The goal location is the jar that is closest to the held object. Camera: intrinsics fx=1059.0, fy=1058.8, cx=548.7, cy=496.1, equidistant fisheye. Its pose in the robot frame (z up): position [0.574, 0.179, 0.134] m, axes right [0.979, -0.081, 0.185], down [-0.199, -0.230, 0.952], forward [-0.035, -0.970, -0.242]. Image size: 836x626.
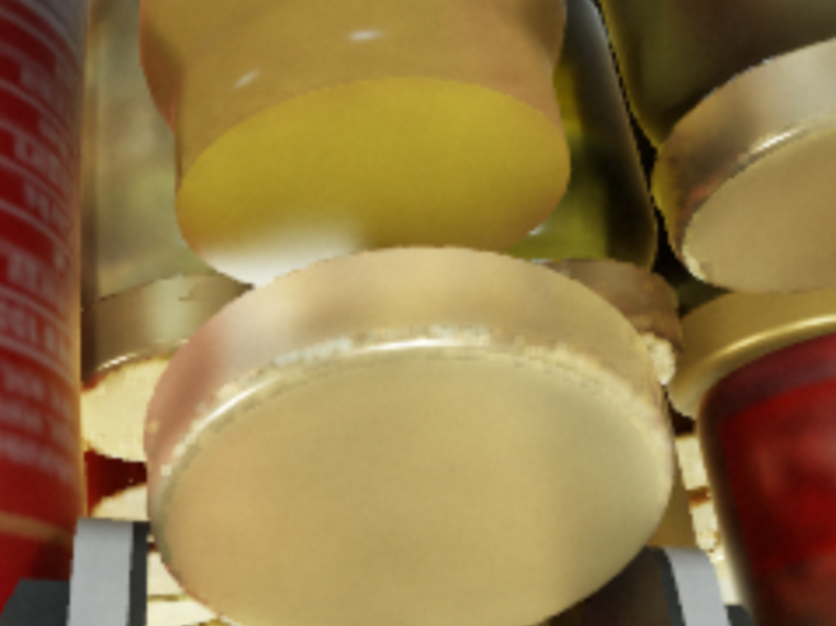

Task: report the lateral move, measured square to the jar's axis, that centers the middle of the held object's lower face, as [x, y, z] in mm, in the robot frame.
[0.5, -0.4, 0.0]
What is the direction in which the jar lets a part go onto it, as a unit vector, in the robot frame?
[0.00, 0.00, -1.00]
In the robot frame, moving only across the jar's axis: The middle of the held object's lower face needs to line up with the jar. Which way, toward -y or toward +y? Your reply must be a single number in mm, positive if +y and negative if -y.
-0.4
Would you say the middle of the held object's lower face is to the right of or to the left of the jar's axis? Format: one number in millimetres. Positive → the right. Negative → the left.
-0.6
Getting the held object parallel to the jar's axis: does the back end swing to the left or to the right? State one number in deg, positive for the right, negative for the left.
1
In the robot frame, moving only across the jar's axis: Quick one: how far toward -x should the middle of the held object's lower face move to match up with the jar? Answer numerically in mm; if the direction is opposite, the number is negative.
-0.5
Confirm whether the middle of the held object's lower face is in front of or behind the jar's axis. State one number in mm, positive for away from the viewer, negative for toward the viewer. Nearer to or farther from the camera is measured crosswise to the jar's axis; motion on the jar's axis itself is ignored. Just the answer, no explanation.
-0.3
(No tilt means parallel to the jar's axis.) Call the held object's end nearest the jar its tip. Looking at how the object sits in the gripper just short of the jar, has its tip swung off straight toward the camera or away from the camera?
Its tip has swung 21° away from the camera.
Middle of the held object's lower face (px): [404, 443]
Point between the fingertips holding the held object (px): [392, 611]
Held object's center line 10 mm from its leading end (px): [415, 526]
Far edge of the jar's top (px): [387, 290]
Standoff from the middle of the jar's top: 28.0 mm
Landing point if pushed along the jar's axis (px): [369, 201]
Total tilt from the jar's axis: 21°
